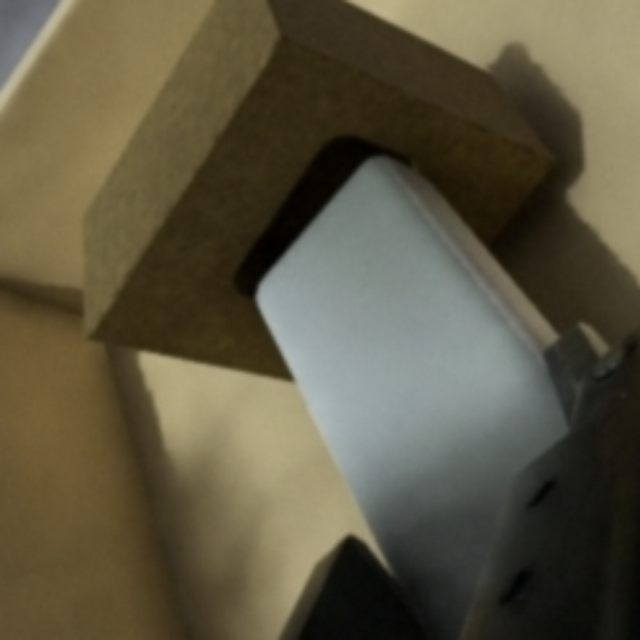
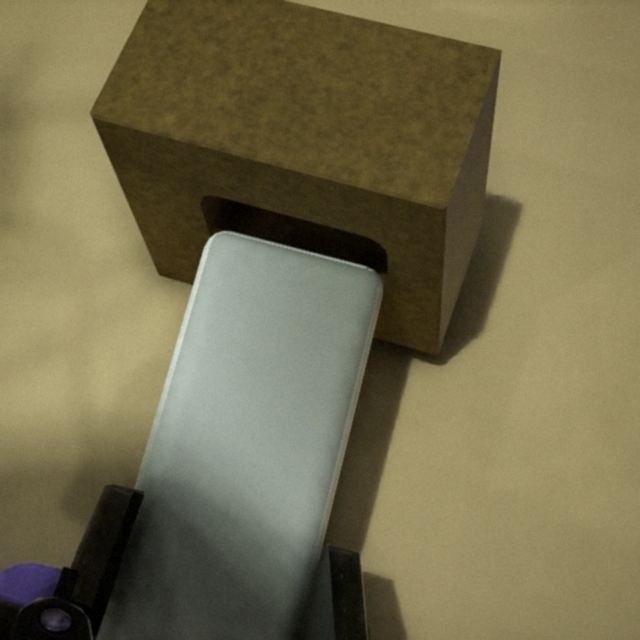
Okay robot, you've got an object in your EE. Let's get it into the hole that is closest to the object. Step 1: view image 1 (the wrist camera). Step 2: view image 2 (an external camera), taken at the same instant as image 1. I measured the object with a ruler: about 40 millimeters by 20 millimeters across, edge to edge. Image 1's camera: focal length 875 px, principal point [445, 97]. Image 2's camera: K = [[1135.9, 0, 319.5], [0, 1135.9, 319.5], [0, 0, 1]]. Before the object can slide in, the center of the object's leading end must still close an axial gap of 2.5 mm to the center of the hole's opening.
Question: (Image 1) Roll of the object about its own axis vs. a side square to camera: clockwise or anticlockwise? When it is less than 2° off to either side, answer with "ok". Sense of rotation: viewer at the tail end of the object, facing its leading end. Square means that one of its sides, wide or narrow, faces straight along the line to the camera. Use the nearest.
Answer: anticlockwise
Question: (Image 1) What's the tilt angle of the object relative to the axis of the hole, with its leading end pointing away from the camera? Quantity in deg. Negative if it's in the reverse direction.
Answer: -3
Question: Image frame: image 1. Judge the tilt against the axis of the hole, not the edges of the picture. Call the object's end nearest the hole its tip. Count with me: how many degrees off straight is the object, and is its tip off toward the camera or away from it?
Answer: 3 degrees, toward the camera.
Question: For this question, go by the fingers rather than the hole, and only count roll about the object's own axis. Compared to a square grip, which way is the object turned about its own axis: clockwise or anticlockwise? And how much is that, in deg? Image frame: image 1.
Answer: anticlockwise, 9°
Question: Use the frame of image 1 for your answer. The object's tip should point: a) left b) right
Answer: b
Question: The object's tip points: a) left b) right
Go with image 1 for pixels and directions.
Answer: a
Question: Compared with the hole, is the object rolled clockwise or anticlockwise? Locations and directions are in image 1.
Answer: clockwise
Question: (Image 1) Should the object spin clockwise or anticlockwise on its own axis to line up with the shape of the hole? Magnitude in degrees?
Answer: anticlockwise, 11°
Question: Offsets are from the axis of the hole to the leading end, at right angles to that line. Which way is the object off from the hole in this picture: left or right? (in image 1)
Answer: right
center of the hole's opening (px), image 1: [326, 227]
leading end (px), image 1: [338, 231]
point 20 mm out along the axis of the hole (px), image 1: [349, 295]
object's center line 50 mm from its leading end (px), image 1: [461, 419]
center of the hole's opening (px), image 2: [294, 242]
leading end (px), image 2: [297, 257]
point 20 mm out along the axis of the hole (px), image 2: [262, 320]
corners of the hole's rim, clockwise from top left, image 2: [195, 190], [386, 242], [388, 292], [212, 243]
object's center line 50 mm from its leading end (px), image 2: [239, 475]
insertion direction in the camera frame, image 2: [0.33, -0.86, 0.39]
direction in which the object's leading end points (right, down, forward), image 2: [0.24, -0.93, 0.26]
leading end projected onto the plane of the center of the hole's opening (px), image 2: [301, 247]
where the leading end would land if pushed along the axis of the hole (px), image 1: [335, 223]
